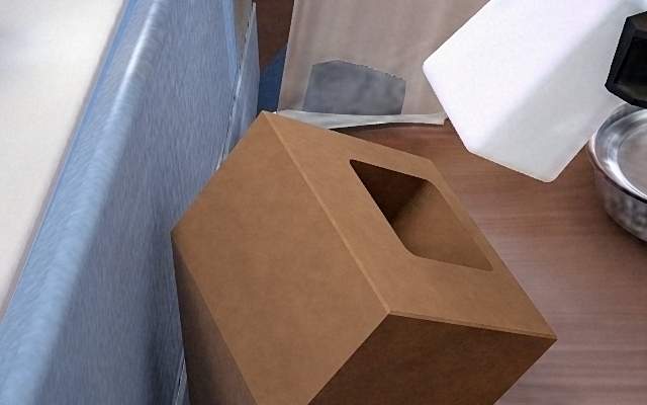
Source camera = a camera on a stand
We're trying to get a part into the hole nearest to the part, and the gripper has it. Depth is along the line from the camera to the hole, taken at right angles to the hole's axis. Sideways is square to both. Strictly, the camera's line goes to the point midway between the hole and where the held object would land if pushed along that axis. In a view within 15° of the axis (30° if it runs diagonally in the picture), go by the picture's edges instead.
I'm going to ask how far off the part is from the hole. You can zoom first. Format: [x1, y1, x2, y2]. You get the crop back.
[277, 0, 647, 370]
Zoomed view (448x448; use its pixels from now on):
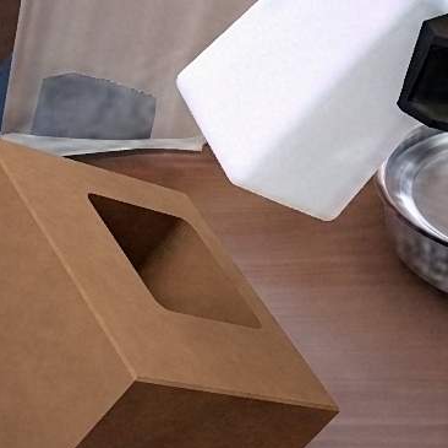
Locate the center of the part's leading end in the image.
(249, 154)
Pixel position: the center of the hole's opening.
(175, 261)
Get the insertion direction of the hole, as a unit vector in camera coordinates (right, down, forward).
[-0.58, 0.71, 0.41]
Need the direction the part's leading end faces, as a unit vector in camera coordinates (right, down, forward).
[-0.61, 0.66, 0.44]
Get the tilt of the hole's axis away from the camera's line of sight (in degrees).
68.4°
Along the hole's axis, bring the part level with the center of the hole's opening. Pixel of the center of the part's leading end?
(171, 245)
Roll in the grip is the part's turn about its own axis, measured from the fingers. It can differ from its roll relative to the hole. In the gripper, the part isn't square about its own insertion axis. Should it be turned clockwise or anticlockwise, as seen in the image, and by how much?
anticlockwise, 4.7°
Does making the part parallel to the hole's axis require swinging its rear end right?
No
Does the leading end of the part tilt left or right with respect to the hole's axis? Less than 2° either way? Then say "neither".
Left
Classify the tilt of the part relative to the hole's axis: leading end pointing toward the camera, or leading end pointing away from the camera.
Away
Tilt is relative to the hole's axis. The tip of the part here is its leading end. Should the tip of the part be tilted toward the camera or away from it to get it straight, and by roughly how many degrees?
Toward the camera, 1.9°
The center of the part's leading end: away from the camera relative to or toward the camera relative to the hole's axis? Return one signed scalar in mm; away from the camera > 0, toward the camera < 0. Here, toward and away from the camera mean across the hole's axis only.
6.0
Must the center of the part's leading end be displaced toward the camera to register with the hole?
Yes
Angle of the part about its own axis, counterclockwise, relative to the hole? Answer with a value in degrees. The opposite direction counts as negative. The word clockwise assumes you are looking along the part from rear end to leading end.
-6.1
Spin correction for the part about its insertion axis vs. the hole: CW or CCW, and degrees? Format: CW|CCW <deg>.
CCW 6.1
